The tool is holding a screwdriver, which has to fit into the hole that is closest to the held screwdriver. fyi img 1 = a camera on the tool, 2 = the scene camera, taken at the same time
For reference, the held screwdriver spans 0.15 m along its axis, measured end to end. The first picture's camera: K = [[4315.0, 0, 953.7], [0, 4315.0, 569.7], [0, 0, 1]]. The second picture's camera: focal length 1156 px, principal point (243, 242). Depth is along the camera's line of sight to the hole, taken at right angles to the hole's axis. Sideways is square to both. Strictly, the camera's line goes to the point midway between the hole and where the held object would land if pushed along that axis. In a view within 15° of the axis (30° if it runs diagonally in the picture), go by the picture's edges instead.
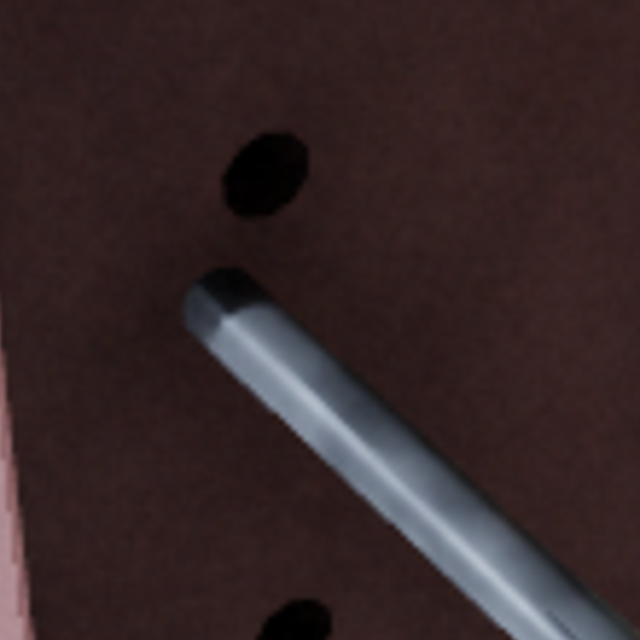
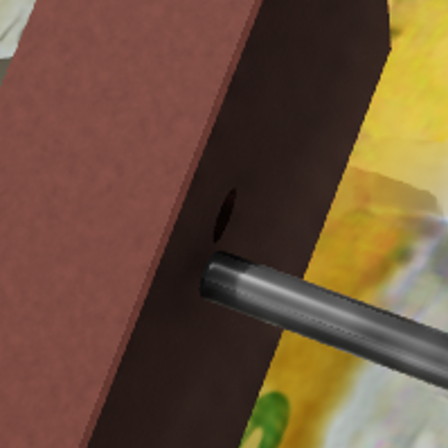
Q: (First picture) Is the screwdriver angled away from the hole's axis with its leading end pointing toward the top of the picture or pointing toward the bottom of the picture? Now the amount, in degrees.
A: down, 0.2°
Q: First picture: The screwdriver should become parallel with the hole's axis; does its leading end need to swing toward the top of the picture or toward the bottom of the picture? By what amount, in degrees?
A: up, 0.2°
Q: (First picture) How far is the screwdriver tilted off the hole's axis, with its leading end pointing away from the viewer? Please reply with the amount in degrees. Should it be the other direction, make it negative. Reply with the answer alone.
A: 0.7
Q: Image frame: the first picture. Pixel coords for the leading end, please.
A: (214, 297)
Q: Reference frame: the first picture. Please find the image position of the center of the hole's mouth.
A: (266, 175)
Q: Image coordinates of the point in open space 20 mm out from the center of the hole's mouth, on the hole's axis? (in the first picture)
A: (447, 337)
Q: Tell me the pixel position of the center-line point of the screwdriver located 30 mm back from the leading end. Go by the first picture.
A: (486, 550)
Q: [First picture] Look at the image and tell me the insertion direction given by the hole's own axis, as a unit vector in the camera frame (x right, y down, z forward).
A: [-0.62, -0.53, 0.58]
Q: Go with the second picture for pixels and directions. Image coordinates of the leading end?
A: (206, 272)
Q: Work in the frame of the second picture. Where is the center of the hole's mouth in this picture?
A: (224, 215)
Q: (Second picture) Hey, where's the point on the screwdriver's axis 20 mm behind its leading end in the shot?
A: (396, 342)
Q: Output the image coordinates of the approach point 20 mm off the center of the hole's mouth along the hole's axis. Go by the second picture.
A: (405, 282)
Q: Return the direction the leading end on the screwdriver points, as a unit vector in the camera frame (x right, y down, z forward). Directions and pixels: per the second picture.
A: [-0.92, -0.33, 0.19]
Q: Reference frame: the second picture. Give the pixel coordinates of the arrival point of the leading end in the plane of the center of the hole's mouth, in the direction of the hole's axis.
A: (193, 267)
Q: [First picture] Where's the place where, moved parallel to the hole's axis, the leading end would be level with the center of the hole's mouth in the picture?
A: (202, 286)
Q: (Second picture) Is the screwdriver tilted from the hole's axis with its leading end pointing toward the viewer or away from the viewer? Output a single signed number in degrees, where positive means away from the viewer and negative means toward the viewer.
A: 0.2
